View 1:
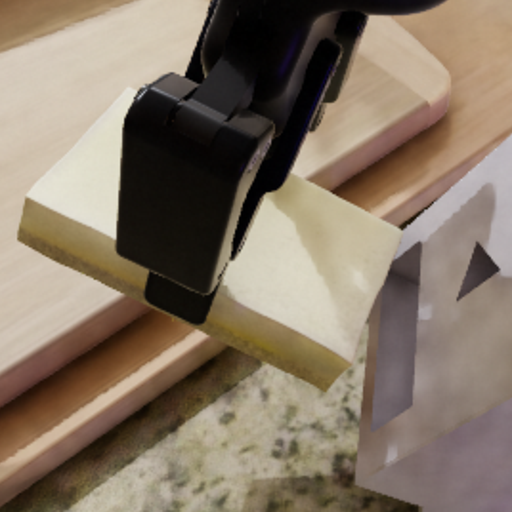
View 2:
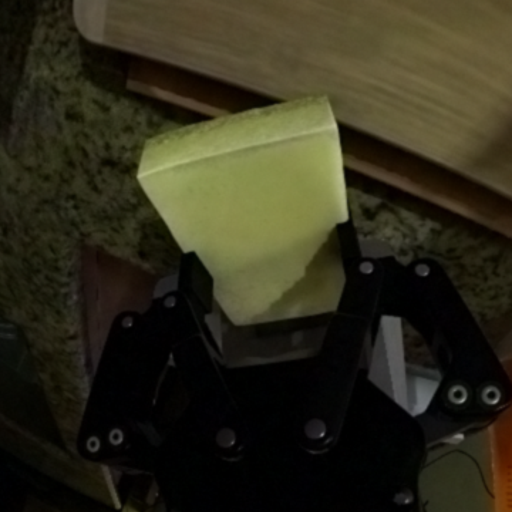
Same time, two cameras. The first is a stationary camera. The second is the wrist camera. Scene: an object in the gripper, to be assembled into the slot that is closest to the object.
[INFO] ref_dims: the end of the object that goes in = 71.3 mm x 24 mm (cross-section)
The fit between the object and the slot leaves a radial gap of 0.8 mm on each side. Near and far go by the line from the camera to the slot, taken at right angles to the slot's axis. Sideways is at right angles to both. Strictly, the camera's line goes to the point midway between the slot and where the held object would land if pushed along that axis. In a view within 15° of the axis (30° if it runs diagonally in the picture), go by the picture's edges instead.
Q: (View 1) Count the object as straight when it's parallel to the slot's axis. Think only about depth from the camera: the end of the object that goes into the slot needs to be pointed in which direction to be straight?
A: Away from the camera

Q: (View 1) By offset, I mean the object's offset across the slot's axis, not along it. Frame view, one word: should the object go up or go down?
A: down

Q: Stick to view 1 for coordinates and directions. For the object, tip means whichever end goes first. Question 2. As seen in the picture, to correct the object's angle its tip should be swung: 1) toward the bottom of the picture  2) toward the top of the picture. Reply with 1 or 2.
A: 2

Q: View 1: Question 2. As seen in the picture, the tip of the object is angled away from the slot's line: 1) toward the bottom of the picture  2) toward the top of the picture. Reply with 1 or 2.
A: 1

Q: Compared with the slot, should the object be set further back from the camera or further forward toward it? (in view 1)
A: Further forward

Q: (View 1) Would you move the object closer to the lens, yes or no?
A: Yes

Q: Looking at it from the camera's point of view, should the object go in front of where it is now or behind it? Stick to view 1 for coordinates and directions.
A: front
